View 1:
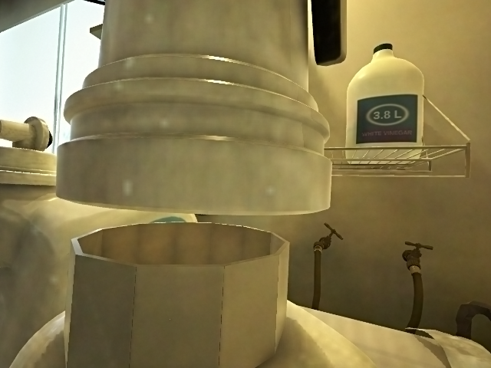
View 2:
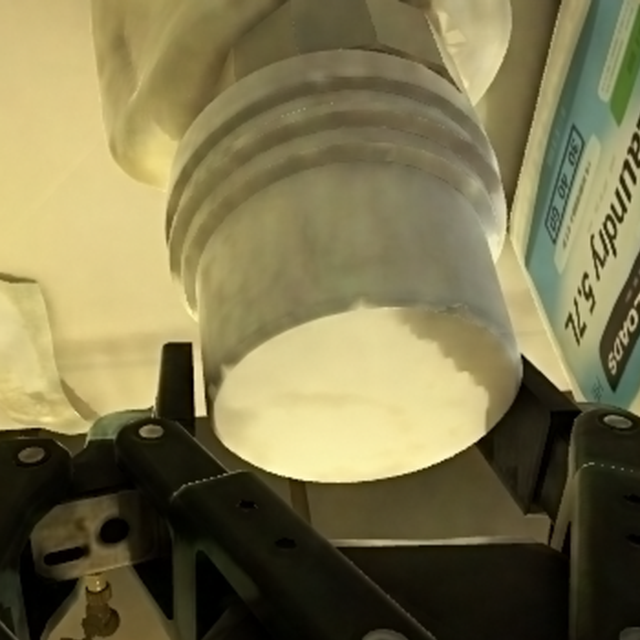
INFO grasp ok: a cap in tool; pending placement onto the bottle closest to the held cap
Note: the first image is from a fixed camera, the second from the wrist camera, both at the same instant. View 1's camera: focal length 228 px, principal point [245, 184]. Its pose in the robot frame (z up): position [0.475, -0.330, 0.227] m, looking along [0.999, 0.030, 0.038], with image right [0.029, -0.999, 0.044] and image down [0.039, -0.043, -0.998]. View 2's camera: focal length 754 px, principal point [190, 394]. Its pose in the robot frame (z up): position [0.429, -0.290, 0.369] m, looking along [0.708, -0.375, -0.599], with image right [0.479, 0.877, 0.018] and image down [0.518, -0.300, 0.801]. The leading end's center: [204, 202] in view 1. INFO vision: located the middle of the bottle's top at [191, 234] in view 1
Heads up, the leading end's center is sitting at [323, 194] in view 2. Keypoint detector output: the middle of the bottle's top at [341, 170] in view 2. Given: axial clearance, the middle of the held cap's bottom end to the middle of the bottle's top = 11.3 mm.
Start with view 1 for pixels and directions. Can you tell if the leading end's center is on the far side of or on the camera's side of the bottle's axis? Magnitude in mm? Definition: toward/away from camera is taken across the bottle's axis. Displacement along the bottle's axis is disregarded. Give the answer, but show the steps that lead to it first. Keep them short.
View 1: leading end at [204, 202], bottle at [191, 234]
View 2: leading end at [323, 194], bottle at [341, 170]
Let g be the gap along the axis, d the offset away from view 1's camera, and s the offset to the right in view 1
s ≈ 3.5 mm
In view 1 it looks 10.1 mm out along the axis: 0.98 g + 0.19 d = 10.1
In view 2 it looks 4.2 mm out along the axis: 0.62 g + 0.72 d + 0.3 s = 4.2
Solving: g = 11.4 mm, d = -5.4 mm
Answer: camera's side, 5.4 mm
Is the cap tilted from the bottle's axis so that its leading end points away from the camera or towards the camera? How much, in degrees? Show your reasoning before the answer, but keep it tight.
If it were straight, the cap would be seen about 87° from end-on
It's seen about 87° from end-on
Its tail end leans 87 - 87 = 0°
Answer: 0 deg
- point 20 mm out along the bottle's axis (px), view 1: [194, 175]
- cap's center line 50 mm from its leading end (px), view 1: [213, 48]
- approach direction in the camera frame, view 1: [-0.04, 1.00, -0.04]
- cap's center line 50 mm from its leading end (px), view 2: [351, 355]
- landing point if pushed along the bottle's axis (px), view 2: [317, 165]
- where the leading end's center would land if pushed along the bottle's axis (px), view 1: [202, 237]
